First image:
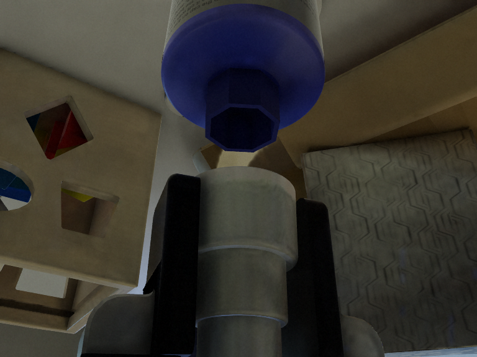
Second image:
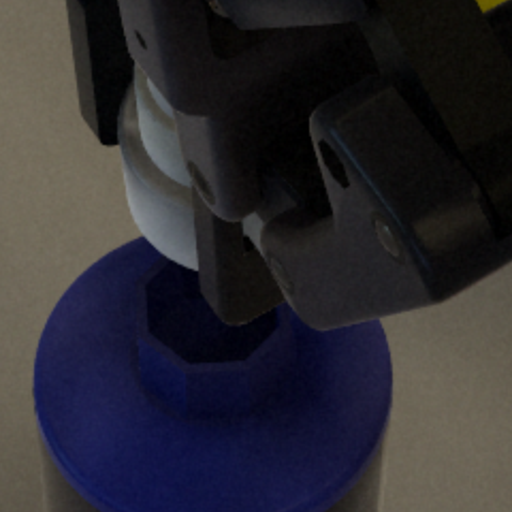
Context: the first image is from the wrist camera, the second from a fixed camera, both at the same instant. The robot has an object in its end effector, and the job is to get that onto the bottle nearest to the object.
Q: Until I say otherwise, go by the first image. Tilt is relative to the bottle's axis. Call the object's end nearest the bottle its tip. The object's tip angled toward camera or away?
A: toward

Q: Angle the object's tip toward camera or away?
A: away

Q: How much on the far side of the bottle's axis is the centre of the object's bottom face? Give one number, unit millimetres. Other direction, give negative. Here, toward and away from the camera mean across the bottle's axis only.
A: -5
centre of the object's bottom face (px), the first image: (239, 193)
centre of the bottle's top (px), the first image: (241, 129)
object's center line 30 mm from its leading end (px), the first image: (238, 318)
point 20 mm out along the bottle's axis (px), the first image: (240, 189)
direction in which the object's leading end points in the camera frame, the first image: [0.01, -0.87, 0.49]
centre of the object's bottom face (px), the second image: (231, 182)
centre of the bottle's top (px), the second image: (212, 303)
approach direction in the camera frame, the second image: [-0.03, 0.51, 0.86]
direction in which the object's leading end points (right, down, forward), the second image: [0.00, 0.45, 0.89]
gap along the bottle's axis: 25 mm
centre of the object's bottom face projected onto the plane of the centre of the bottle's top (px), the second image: (234, 277)
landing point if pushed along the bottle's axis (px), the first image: (240, 117)

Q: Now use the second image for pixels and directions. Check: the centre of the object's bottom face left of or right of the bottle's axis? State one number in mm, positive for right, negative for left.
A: 3

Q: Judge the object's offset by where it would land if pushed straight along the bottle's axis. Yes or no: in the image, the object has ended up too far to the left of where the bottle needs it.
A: No
